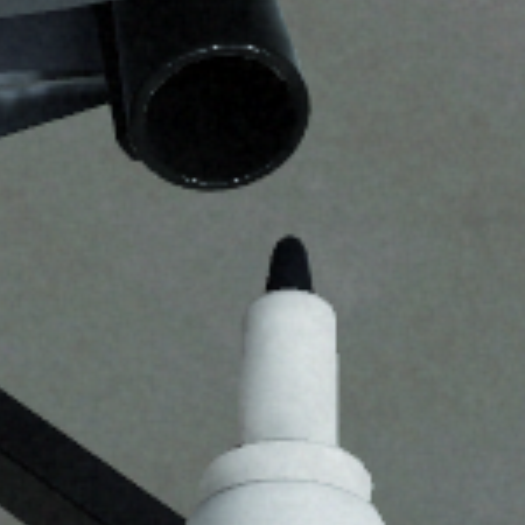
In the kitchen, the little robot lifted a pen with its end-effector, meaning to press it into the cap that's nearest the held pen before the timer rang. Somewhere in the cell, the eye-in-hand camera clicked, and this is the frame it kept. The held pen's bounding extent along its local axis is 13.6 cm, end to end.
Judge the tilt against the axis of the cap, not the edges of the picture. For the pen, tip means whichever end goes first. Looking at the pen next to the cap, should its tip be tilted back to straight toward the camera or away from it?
Its tip should be tilted back away from the camera.
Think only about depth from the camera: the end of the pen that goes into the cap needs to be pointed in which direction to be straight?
Away from the camera
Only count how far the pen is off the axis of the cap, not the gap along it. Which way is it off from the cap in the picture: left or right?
Right
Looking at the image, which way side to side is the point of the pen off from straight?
Right
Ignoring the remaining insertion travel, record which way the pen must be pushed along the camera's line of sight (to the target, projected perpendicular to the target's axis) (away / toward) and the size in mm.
Toward, 9.7 mm
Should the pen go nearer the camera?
Yes
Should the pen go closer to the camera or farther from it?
Closer
